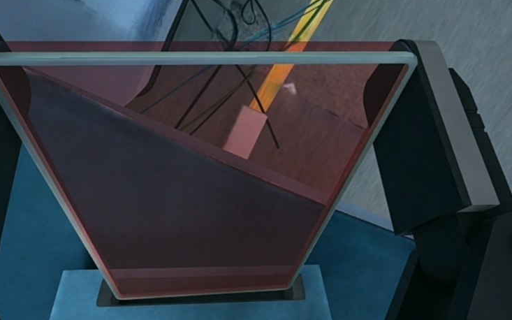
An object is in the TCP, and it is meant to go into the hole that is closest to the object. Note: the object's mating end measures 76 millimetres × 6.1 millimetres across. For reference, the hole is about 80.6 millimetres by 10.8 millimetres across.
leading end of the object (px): x=206, y=288
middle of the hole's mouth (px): x=204, y=289
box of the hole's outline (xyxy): [109, 275, 294, 304]
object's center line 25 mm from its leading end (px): x=206, y=265
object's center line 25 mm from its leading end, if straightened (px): x=208, y=262
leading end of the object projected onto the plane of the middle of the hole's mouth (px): x=206, y=291

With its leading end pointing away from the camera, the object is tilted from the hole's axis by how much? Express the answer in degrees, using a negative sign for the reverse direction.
+3

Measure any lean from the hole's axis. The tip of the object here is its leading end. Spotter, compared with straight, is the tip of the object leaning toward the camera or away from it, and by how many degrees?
Away from the camera, 3°

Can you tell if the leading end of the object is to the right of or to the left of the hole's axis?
right

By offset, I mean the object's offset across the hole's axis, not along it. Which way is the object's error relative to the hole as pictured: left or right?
Right

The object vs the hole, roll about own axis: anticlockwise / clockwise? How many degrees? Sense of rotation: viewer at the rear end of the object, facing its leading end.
1 degree anticlockwise

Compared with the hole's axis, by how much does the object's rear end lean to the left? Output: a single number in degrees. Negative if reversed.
+1

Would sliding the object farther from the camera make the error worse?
No

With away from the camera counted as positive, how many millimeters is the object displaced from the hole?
-0.7 mm
